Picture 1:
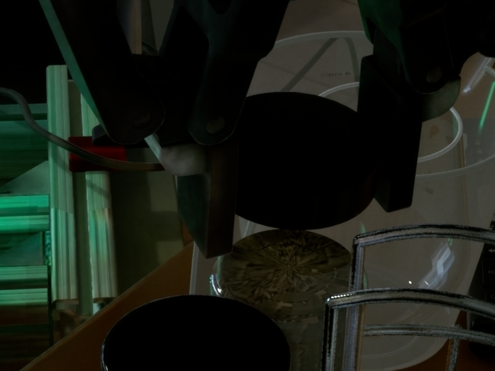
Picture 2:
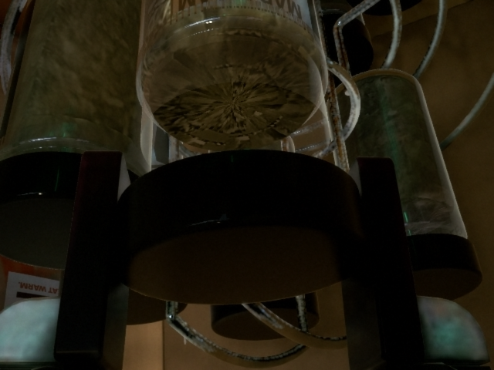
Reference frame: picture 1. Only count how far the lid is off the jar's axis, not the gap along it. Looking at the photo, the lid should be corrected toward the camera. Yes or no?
Yes
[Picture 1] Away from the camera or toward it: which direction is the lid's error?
Away from the camera.
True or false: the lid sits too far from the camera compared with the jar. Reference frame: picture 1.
True
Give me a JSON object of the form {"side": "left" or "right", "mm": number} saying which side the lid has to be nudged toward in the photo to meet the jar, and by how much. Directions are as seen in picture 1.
{"side": "right", "mm": 1.3}
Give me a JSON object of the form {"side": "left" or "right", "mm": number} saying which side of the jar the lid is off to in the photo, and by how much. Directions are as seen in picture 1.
{"side": "left", "mm": 1.3}
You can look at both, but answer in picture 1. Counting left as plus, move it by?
-1.3 mm
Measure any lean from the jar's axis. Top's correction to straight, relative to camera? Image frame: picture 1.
3° away from the camera.
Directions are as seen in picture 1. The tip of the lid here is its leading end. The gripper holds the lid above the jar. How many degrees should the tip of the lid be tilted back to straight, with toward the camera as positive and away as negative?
+3°
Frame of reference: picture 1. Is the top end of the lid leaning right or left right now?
Right
